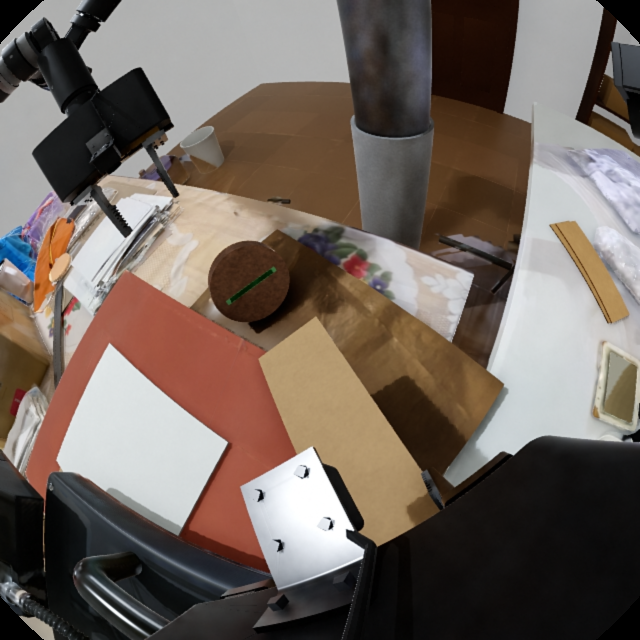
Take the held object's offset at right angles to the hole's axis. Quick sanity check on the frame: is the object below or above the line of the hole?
Above

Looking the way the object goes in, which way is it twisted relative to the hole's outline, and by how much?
Counterclockwise, 5°

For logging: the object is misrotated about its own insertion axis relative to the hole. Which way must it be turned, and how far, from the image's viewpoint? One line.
clockwise 5 degrees

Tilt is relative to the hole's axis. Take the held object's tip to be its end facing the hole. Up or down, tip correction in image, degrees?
Down 8°

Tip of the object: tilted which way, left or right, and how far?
2° to the right

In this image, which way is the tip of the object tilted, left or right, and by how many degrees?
Right, 2 degrees
